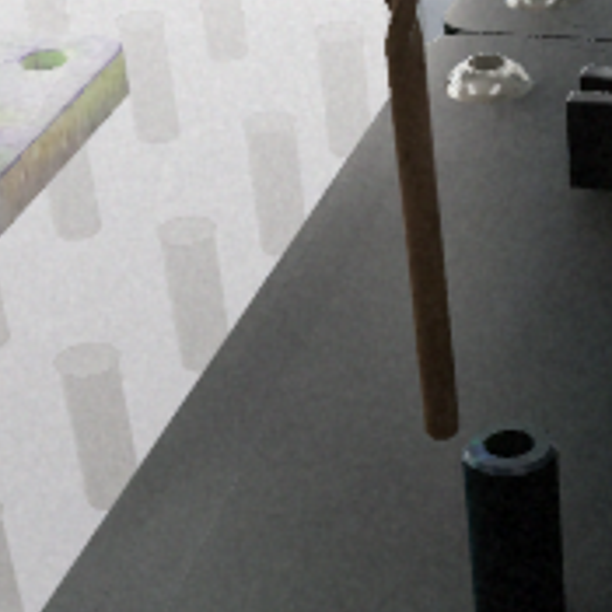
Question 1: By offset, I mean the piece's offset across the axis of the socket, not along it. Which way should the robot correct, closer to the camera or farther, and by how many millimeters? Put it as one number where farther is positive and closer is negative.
+1.7 mm
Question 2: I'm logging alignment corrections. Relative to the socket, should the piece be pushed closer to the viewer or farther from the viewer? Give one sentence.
It should be pushed farther from the viewer.
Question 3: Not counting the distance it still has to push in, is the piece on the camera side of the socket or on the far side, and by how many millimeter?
On the camera side, 1.7 mm.
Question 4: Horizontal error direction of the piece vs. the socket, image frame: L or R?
L
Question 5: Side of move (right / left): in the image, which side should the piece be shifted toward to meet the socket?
Right
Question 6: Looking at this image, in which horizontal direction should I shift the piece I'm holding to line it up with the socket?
To the right.
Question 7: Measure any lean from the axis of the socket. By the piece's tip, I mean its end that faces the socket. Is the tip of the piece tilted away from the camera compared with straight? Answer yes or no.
yes
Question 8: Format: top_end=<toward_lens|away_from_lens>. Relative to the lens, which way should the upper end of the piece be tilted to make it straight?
top_end=away_from_lens
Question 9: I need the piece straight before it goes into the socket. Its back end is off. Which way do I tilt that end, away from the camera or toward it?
Away from the camera.
